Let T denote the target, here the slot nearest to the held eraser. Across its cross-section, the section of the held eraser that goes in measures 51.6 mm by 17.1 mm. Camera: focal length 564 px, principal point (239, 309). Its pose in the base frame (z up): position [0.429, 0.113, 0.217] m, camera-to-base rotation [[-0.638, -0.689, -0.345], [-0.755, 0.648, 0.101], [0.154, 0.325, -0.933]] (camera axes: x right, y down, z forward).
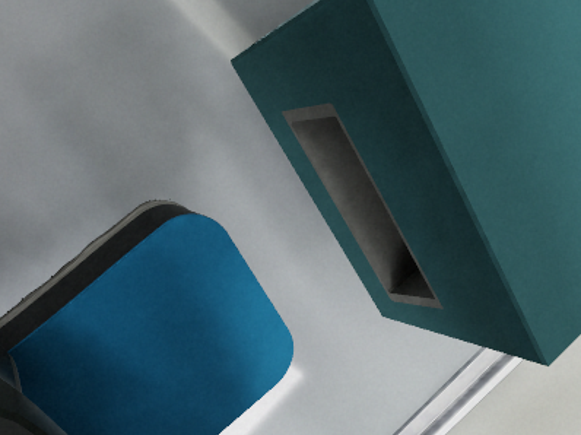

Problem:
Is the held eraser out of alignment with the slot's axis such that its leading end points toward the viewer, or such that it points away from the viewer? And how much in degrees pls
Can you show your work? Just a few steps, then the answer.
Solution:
If it were straight, the held eraser would be seen about 76° from end-on
It's seen about 77° from end-on
Its back end leans 77 - 76 = 1° away from the viewer, so its leading end points toward the viewer
Final answer: 1 deg toward
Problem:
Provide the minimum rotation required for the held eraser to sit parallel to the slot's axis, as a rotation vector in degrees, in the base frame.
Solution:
[1, 0, -1]
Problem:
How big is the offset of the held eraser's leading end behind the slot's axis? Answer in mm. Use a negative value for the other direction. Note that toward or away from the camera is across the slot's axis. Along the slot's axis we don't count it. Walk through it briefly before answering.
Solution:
Leading end at (245, 272), slot at (364, 213)
Gap along the axis ≈ 33.5 mm
Pushed straight in, it lands at (348, 188)
Its miss has a component of 3.9 px toward the viewer
Scale that way ≈ 1.89 px/mm
Offset = 3.9 / 1.89 = 2.1 mm
Final answer: -2.1
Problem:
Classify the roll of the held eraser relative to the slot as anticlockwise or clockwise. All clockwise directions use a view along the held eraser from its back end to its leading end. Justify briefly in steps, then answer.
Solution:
Across its leading end, its midline runs from (205, 210) to (280, 327)
Matched to the slot, that would run from (200, 208) to (286, 330)
So it's rolled about 10° clockwise
Final answer: clockwise
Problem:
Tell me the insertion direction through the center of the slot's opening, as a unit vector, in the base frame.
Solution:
[-0.11, -0.96, -0.26]
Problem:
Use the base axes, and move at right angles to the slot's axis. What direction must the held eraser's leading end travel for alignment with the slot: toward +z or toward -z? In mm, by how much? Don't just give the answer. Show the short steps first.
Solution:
Move toward the bottom of the picture ≈ 7.2 mm, along [-0.94, 0.02, 0.33]
Move away from the viewer ≈ 2.1 mm, along [-0.31, 0.29, -0.91]
z: 7.2 × 0.33 + 2.1 × -0.91 = 0.5 mm
Final answer: 0.5 mm +z
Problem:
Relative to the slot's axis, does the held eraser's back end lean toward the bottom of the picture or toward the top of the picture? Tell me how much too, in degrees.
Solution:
0 deg
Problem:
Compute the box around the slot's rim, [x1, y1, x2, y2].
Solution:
[291, 116, 432, 298]
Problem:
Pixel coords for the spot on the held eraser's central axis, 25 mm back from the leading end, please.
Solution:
(162, 341)
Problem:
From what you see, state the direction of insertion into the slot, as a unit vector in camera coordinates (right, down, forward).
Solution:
[0.76, -0.63, 0.19]
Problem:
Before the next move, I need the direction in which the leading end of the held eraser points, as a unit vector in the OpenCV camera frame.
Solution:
[0.76, -0.63, 0.17]
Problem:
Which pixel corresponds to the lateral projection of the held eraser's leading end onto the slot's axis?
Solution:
(263, 297)
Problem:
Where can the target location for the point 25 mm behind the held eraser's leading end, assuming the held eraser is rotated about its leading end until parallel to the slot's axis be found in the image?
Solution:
(161, 341)
